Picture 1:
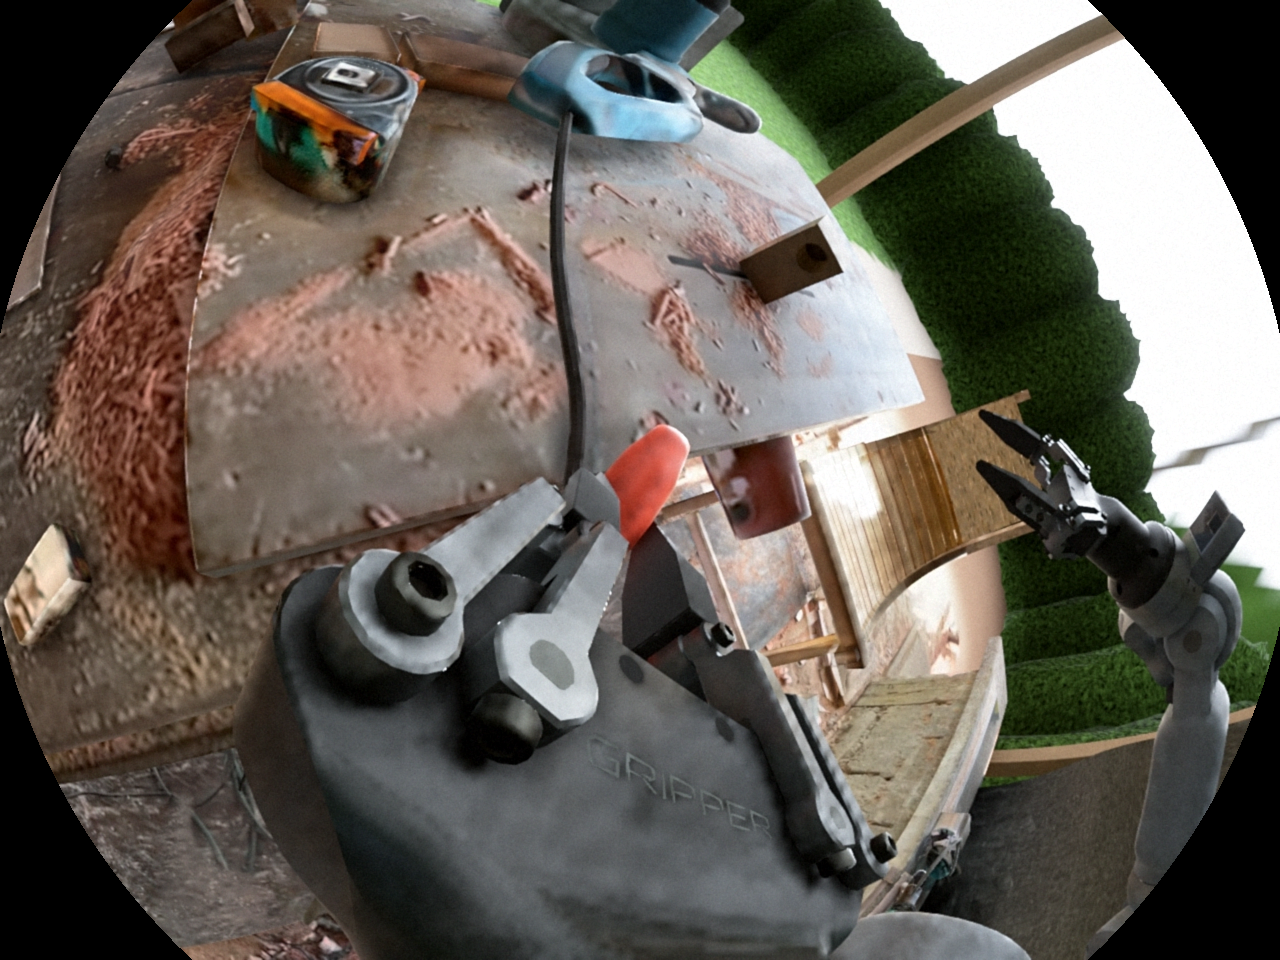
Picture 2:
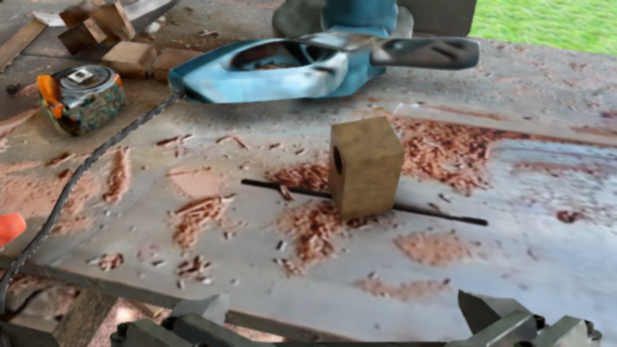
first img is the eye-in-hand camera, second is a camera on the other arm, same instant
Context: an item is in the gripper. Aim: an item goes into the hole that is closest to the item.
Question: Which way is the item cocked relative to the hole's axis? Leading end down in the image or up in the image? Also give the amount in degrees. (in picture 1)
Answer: 14 deg up
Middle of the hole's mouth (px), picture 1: (811, 258)
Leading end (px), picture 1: (672, 438)
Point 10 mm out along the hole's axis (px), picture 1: (808, 261)
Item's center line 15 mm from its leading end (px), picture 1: (648, 471)
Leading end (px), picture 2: (19, 221)
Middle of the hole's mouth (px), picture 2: (337, 160)
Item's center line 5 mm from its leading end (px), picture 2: (13, 224)
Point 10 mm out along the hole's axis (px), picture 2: (325, 162)
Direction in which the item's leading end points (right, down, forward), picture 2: [0.90, -0.42, 0.06]
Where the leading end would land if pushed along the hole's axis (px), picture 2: (337, 161)
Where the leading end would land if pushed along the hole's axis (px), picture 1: (810, 258)
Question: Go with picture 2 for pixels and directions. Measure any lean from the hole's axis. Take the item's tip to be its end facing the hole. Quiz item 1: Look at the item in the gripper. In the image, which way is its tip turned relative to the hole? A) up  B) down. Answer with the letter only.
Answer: A
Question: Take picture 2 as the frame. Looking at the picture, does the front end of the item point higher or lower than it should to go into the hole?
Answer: higher
